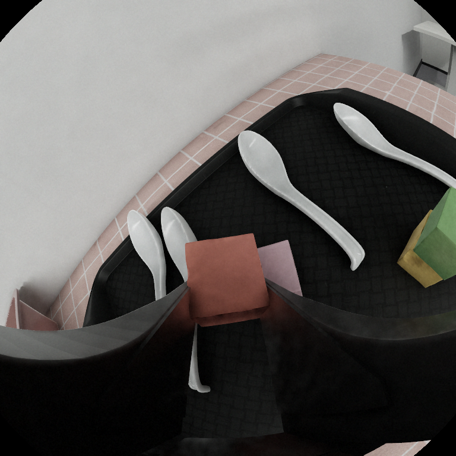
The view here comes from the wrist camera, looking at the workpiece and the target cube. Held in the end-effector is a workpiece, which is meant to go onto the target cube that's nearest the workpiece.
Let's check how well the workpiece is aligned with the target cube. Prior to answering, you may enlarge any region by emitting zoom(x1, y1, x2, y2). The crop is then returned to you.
zoom(150, 170, 350, 370)
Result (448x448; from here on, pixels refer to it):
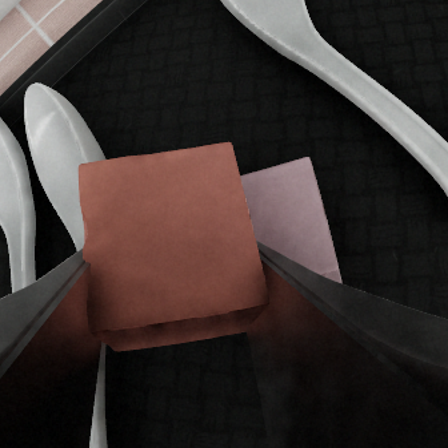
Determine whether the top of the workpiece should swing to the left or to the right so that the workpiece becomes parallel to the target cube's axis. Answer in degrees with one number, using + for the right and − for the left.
-19.9
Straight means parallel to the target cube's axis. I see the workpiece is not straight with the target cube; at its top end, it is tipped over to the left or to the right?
It is tipped to the right.
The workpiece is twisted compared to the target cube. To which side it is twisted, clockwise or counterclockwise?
Counterclockwise
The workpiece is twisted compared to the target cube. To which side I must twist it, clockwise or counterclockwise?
Clockwise
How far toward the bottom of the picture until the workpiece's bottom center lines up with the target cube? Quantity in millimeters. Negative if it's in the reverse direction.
-12
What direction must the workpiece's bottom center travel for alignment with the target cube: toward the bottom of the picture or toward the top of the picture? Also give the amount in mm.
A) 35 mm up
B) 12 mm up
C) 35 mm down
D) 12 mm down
B
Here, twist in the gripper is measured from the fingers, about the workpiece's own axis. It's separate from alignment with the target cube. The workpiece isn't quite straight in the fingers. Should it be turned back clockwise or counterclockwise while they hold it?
It should be turned back clockwise, 7.1 degrees.
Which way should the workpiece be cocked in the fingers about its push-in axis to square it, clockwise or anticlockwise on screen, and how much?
clockwise, 7.1°
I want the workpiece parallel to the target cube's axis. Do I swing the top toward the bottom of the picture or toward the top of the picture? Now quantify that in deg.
5.5° down
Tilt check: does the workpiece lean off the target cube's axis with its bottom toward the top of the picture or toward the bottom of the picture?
Down
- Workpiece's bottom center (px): x=171, y=274
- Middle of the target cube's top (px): x=261, y=227
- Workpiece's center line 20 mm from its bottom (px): x=168, y=249
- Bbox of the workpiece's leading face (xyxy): [101, 201, 250, 352]
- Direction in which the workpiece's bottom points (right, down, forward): [0.03, 0.56, 0.83]
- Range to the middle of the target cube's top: 12.3 cm
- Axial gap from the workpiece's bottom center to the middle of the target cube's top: 9 mm
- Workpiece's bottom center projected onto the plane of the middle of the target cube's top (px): x=184, y=279
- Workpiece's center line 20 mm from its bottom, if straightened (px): x=137, y=258
